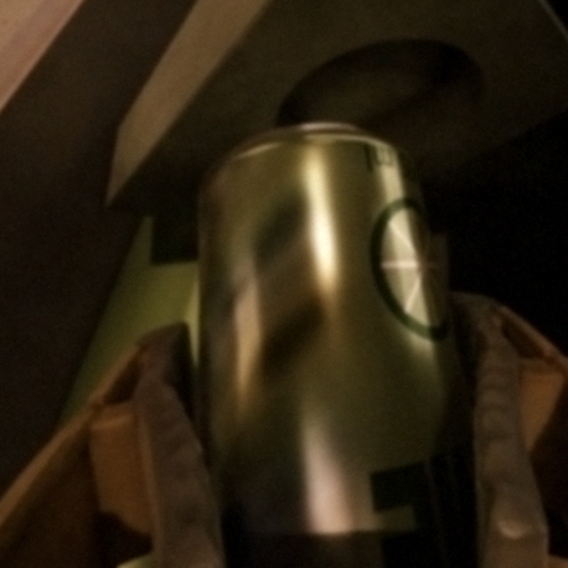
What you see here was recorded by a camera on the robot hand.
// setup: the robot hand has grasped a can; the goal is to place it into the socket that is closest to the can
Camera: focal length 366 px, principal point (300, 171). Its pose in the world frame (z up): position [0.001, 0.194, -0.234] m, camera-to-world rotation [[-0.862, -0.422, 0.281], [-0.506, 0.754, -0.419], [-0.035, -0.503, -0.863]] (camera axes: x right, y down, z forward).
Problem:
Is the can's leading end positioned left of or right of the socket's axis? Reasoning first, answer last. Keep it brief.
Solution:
Leading end at (304, 159), socket at (376, 122)
Gap along the axis ≈ 11.2 mm
Pushed straight in, it lands at (300, 131)
Its miss has a component of 76.0 px left
Scale that way ≈ 3.0 px/mm
Offset = 76.0 / 3.0 = 25.3 mm
So: Left
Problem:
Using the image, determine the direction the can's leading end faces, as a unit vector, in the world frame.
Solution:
[0.58, -0.80, 0.16]
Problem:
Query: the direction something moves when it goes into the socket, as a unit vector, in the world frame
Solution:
[0.60, -0.80, 0.00]
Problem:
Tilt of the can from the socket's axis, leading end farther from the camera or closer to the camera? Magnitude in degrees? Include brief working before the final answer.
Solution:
If it were straight, the can would be seen about 58° from end-on
It's seen about 67° from end-on
Its tail end leans 67 - 58 = 9° farther from the camera, so its leading end points closer to the camera
So: 9° closer
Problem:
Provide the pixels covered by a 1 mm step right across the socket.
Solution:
3.0
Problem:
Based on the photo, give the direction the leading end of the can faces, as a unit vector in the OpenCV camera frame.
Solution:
[-0.10, -0.93, 0.36]
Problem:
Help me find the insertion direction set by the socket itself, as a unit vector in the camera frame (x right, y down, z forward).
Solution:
[-0.11, -0.86, 0.50]
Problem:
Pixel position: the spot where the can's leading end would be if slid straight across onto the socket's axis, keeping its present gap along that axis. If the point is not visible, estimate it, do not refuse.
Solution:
(383, 149)
